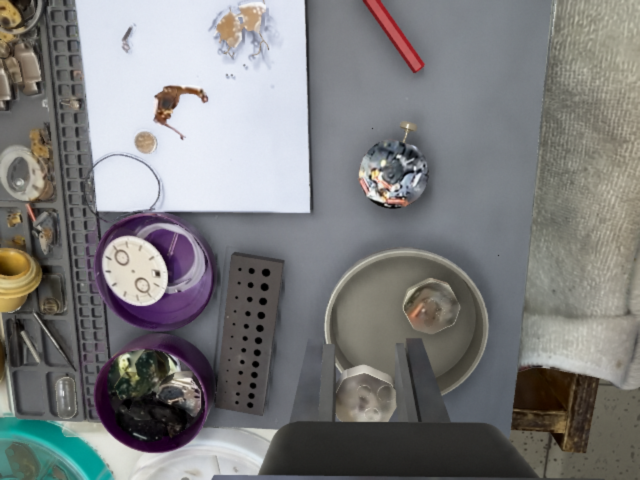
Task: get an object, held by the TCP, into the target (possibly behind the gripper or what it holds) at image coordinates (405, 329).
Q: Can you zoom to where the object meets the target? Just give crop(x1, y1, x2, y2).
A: crop(150, 110, 510, 470)
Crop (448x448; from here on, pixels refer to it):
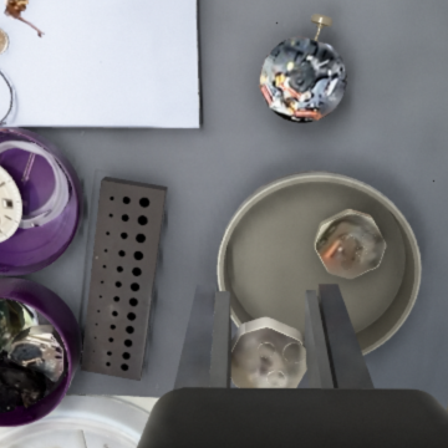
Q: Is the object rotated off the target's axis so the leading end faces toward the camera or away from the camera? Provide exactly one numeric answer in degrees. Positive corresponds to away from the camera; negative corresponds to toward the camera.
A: -4
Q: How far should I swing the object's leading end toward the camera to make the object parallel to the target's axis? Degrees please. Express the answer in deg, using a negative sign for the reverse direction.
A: -4
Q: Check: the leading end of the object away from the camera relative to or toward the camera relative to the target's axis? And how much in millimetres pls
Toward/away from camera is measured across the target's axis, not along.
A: Toward, 14.0 mm
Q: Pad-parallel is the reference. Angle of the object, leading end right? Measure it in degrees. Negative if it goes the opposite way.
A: 0
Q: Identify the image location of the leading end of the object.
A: (266, 352)
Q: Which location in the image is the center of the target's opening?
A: (318, 273)
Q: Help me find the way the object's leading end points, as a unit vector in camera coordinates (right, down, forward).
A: [0.05, -0.28, 0.96]
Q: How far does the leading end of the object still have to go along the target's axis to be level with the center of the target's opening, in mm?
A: 74.7 mm
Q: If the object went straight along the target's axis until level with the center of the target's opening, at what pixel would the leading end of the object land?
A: (263, 240)
